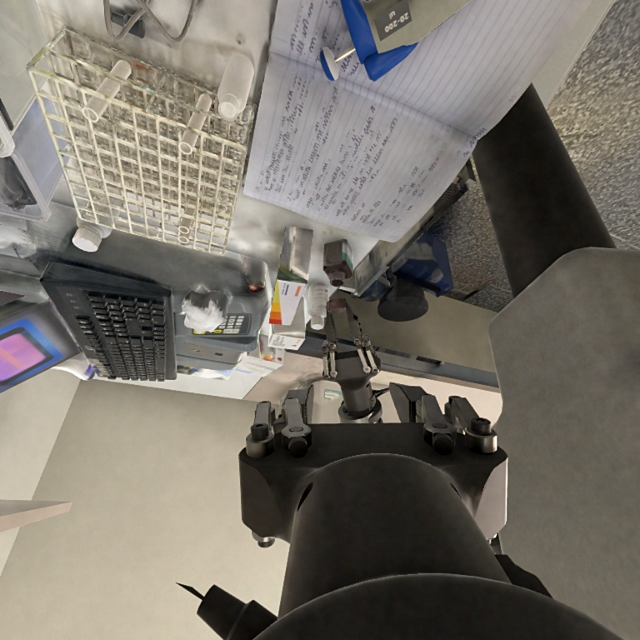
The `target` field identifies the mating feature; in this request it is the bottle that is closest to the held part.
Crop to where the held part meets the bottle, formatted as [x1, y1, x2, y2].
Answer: [280, 240, 380, 340]
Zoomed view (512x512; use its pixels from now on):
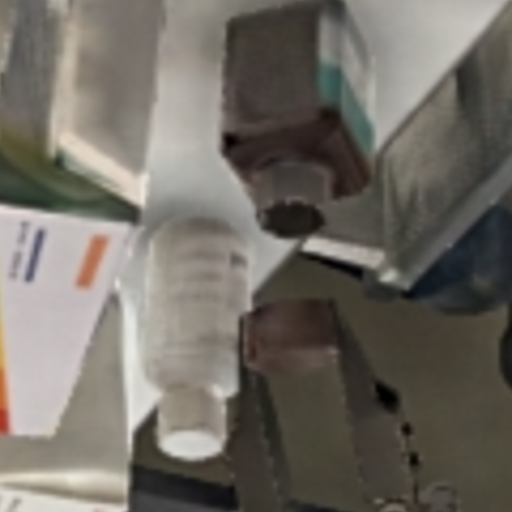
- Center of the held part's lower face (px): [289, 313]
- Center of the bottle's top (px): [293, 219]
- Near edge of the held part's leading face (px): [291, 297]
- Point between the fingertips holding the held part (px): [285, 307]
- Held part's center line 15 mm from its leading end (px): [294, 362]
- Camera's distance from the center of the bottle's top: 49.3 cm
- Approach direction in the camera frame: [0.04, -0.88, 0.47]
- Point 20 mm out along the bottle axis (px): [292, 276]
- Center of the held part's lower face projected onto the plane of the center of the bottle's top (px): [291, 231]
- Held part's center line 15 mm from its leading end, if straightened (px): [289, 357]
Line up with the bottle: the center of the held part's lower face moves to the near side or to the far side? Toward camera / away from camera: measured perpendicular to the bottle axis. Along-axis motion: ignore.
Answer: Near side
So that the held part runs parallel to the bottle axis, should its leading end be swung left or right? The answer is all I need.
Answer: Right
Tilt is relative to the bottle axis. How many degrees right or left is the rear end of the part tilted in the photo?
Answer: 6° right.
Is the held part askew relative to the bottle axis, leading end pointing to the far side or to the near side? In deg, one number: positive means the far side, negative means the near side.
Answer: -13
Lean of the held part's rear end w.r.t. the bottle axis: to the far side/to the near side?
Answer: Far side
